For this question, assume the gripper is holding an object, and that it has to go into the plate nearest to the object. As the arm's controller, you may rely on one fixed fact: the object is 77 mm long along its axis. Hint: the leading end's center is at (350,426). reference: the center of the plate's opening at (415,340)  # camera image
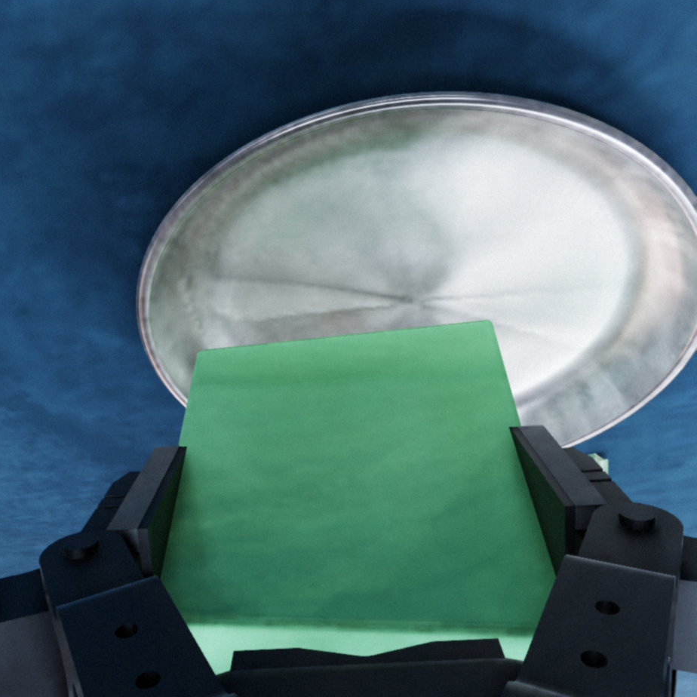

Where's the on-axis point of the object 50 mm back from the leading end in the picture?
(369,594)
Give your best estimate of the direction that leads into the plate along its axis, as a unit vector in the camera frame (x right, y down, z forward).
[0.01, -0.74, 0.67]
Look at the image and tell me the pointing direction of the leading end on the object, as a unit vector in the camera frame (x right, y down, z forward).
[-0.04, -0.55, 0.84]
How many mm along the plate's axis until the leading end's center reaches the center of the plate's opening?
12.4 mm
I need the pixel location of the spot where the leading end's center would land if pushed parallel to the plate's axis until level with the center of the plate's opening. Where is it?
(349,388)
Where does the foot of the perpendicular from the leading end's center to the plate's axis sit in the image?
(419,380)
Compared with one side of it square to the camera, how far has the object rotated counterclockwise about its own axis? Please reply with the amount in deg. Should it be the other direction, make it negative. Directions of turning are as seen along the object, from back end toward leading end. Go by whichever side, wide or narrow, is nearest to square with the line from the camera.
-1
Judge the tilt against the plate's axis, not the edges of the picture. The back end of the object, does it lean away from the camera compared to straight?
No
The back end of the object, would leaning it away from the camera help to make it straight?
Yes
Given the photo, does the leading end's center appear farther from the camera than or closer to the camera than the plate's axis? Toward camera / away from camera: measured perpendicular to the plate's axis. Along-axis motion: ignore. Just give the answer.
farther
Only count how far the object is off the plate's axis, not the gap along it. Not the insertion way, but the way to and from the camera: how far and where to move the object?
18.3 mm closer to the camera
